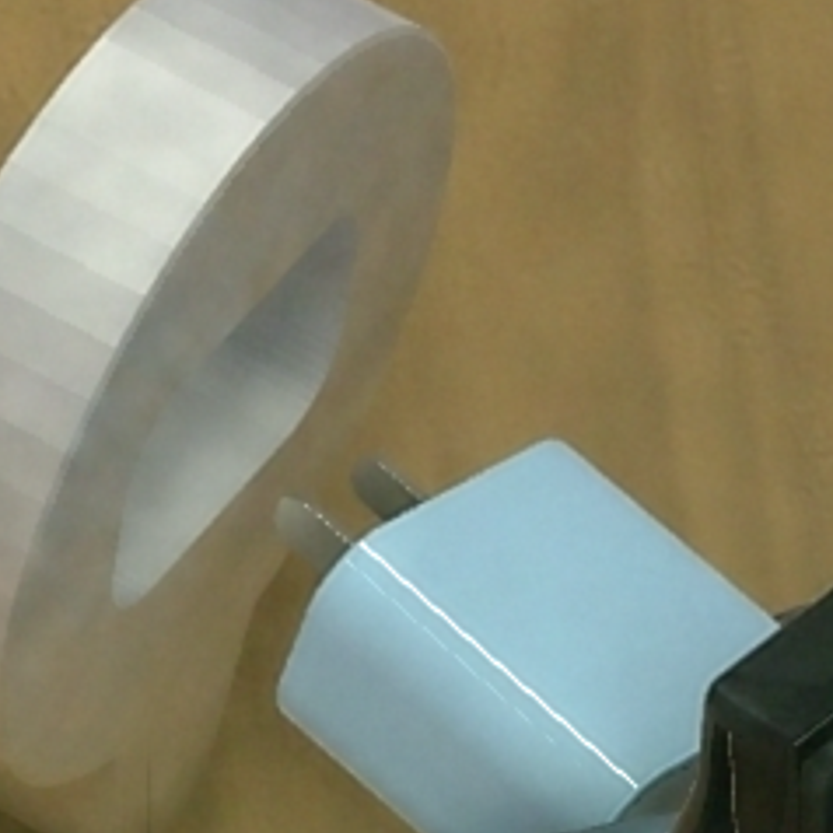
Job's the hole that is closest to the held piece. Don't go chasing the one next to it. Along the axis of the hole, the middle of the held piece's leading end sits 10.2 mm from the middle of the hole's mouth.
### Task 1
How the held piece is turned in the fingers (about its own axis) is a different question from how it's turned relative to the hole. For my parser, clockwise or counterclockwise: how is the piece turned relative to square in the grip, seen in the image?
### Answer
clockwise

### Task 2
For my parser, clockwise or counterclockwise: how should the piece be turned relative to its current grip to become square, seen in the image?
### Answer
counterclockwise

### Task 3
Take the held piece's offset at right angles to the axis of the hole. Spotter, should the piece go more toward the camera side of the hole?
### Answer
Yes

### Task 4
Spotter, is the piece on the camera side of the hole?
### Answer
No

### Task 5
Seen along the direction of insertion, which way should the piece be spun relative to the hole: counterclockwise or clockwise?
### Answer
It should be spun counterclockwise.

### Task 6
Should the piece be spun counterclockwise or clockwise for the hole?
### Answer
Counterclockwise

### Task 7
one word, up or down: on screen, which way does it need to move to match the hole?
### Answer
up

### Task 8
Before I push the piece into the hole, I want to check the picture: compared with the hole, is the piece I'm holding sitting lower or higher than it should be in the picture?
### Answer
lower

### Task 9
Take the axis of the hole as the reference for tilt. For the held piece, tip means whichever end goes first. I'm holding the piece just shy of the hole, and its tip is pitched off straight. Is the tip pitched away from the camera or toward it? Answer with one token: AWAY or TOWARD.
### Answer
AWAY

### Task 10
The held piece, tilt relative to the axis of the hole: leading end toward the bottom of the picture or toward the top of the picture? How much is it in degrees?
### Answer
up, 12°

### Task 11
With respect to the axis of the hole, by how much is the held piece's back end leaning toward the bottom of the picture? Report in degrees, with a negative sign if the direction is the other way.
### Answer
12
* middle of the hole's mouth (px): [236, 410]
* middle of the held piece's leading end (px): [318, 485]
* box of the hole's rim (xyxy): [112, 216, 358, 607]
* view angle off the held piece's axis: 68°
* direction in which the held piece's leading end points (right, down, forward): [-0.71, -0.59, 0.40]
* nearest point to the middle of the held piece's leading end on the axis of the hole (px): [315, 453]
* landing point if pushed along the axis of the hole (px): [240, 443]
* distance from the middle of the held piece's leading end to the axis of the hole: 7.7 mm
